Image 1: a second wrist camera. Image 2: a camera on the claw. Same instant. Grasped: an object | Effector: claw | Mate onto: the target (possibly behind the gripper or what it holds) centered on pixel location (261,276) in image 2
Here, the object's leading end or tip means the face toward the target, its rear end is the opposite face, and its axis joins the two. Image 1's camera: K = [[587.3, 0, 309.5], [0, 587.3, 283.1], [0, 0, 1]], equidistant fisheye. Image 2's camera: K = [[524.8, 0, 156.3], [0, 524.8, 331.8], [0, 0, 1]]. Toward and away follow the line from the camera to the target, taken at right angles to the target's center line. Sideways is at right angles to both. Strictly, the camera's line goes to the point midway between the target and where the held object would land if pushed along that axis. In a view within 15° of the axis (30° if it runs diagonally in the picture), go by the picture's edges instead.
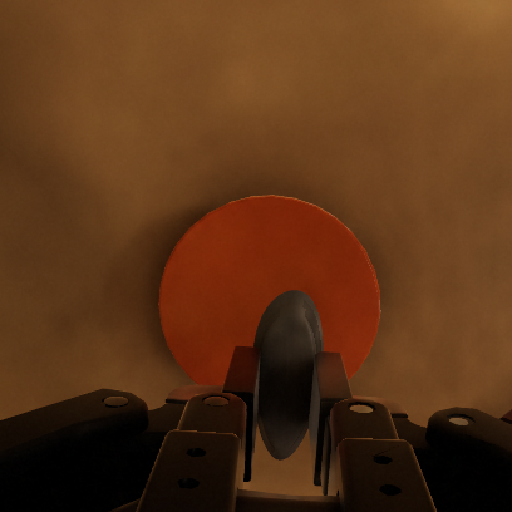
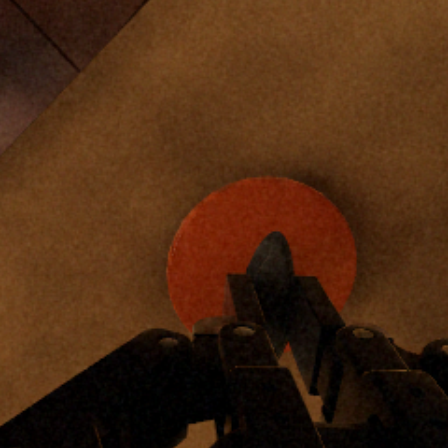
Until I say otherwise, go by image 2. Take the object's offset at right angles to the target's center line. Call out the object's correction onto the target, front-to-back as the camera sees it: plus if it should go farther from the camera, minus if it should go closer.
+10.2 mm

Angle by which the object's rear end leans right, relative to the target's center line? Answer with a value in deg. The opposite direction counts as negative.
0

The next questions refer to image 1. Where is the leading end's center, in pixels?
(286,380)

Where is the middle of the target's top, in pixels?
(268,309)

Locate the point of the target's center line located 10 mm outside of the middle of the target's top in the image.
(266,317)

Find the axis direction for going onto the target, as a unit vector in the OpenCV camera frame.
[-0.01, -0.20, 0.98]

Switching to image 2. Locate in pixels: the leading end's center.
(265,307)

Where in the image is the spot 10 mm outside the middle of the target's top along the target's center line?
(266,285)

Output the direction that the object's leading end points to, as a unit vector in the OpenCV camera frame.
[0.02, -0.43, 0.90]

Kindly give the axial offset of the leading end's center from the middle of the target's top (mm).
47.4 mm

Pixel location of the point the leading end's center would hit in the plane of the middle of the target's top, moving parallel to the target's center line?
(244,259)

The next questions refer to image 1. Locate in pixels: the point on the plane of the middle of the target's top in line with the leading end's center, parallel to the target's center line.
(289,331)

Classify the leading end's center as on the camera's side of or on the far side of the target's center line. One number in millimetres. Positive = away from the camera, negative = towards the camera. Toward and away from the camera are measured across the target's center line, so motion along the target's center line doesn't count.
+6.6

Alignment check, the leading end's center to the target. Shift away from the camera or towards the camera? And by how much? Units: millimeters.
Towards, 6.6 mm
